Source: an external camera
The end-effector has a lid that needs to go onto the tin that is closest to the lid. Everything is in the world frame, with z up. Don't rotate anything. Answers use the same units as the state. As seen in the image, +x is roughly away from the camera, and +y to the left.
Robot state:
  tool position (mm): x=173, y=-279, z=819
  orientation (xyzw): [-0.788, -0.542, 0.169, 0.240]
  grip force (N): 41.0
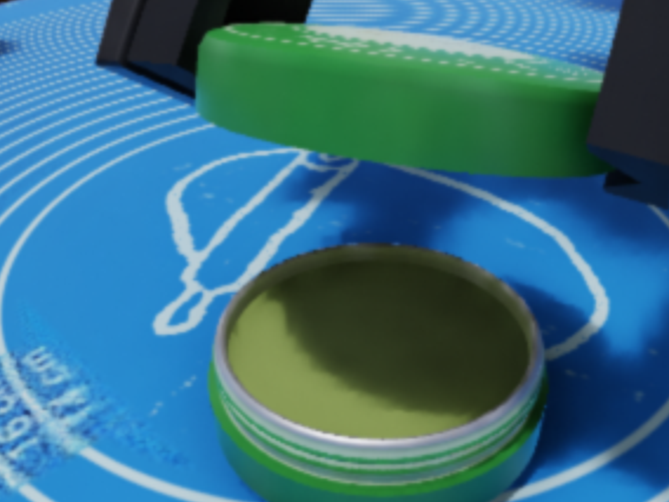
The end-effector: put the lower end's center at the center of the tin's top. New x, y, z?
x=169, y=-277, z=794
